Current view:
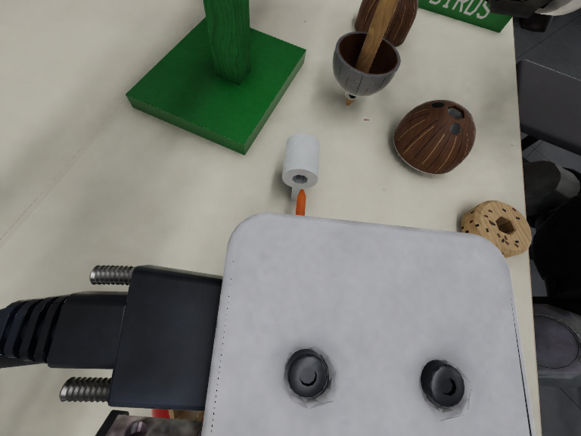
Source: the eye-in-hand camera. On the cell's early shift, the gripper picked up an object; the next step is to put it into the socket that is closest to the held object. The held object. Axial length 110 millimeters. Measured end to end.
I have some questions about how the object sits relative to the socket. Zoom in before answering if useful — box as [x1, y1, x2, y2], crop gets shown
[240, 150, 340, 250]
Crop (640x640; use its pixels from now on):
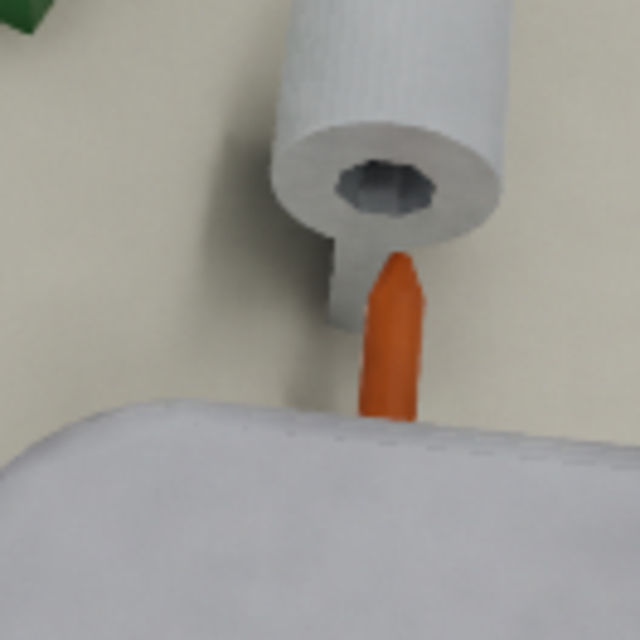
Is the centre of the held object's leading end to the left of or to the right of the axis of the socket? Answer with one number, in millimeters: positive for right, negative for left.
2
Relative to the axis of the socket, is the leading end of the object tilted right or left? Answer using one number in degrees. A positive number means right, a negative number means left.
0
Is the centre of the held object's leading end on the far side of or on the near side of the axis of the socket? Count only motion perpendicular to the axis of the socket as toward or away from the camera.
Far side
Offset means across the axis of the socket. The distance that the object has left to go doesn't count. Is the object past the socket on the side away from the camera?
Yes
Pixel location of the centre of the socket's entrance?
(385, 189)
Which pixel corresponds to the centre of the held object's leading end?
(399, 257)
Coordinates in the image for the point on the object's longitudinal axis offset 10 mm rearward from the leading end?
(392, 333)
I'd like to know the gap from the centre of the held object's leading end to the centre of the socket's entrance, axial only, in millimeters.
8
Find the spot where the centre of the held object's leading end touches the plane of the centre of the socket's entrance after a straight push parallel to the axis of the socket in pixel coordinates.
(404, 199)
